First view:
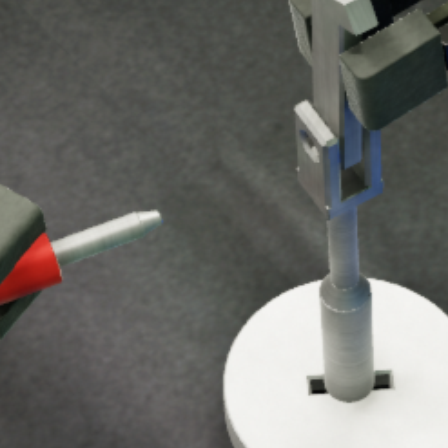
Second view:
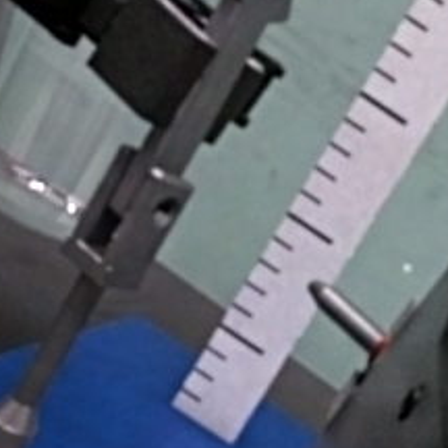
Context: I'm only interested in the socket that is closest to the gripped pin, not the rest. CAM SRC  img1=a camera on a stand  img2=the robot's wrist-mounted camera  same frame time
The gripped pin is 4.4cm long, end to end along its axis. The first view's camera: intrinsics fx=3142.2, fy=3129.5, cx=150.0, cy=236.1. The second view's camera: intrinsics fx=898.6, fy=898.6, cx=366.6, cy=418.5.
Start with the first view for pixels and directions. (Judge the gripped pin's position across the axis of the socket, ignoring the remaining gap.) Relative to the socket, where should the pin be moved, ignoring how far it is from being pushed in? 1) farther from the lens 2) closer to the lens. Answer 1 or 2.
1

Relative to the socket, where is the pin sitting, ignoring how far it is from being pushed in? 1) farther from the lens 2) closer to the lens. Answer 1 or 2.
2

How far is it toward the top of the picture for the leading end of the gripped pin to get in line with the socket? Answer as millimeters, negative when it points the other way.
-1

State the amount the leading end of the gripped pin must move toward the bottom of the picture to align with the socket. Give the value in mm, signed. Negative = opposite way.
1

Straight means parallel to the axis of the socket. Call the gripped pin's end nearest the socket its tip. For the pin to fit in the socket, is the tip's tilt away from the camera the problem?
No

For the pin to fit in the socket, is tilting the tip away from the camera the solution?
Yes

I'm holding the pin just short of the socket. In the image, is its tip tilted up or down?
Down
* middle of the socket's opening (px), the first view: [309, 145]
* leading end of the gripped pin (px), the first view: [160, 216]
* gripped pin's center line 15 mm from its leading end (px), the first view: [86, 243]
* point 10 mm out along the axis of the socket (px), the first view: [265, 168]
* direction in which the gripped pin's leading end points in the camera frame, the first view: [0.93, -0.34, 0.12]
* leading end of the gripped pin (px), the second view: [311, 284]
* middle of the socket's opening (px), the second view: [164, 211]
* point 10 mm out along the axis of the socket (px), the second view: [197, 239]
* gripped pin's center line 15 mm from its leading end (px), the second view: [362, 330]
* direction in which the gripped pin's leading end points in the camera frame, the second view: [-0.65, -0.63, 0.42]
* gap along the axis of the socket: 35 mm
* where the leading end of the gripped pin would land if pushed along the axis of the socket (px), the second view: [190, 185]
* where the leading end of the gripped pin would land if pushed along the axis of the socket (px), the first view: [317, 137]

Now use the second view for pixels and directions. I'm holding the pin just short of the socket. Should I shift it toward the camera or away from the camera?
I should shift it toward the camera.
